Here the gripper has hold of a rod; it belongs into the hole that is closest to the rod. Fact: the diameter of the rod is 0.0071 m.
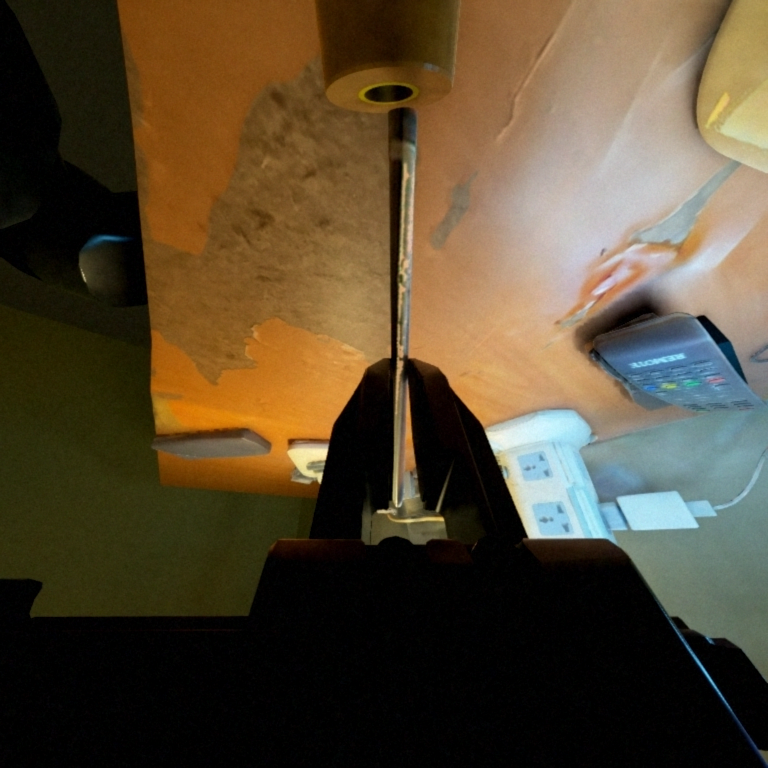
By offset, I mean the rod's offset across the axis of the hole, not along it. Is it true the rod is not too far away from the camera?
No
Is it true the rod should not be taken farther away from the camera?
Yes
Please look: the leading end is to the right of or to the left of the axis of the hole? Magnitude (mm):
3 mm right
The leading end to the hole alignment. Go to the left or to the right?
Left
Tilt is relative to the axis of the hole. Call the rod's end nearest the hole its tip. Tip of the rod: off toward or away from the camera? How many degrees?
Away, 2°
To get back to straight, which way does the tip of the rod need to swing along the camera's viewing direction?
Toward the camera
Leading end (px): (402,112)
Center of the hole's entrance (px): (388,94)
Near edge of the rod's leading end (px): (402,107)
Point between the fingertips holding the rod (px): (399,362)
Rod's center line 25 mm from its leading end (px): (401,234)
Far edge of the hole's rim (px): (389,102)
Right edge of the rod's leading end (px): (417,111)
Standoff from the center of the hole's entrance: 2 mm
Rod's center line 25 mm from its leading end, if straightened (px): (401,234)
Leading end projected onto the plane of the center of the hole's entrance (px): (402,97)
